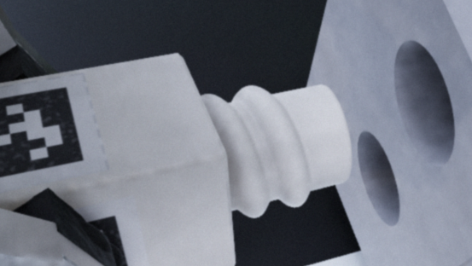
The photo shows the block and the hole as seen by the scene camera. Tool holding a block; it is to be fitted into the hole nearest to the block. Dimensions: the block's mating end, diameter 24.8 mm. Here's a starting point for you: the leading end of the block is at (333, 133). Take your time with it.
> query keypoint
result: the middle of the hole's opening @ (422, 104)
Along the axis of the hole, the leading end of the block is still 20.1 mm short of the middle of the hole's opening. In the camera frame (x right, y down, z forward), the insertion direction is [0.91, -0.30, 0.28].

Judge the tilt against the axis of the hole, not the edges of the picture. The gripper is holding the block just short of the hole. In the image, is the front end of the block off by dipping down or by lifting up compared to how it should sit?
down
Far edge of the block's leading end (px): (318, 137)
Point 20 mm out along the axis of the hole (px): (333, 130)

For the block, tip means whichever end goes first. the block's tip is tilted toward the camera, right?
no

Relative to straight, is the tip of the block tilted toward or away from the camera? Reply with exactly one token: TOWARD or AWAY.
AWAY
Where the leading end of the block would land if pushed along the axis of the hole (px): (422, 108)
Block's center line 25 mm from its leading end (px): (210, 161)
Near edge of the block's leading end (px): (349, 129)
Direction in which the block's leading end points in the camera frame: [0.91, -0.25, 0.33]
